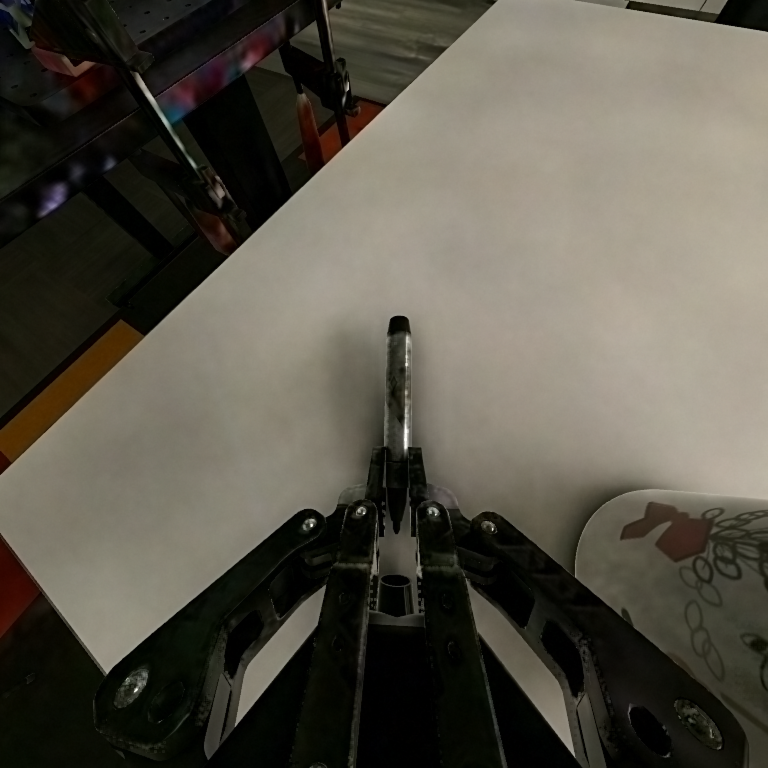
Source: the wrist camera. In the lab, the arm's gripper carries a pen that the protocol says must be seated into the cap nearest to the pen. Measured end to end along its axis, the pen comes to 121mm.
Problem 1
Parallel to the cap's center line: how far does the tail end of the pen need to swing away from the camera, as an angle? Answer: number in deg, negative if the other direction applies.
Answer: 8
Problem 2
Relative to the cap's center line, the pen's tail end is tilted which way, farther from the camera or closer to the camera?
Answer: Closer
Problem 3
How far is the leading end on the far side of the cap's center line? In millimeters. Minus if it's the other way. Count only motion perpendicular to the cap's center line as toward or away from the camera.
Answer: 5
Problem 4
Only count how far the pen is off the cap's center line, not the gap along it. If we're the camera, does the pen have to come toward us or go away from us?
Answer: toward us
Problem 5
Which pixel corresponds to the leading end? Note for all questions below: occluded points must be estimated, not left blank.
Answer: [396, 534]
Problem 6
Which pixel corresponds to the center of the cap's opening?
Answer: [395, 580]
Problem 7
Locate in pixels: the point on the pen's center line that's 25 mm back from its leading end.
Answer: [397, 483]
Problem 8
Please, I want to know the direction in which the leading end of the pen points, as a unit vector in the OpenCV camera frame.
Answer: [-0.03, 0.98, -0.22]
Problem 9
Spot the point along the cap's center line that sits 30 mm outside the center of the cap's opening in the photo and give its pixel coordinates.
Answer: [396, 510]
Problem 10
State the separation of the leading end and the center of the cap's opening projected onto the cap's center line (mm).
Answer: 18
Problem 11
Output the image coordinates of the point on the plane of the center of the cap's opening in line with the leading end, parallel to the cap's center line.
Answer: [395, 576]
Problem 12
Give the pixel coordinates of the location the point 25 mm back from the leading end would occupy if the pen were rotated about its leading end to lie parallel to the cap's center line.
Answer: [397, 482]
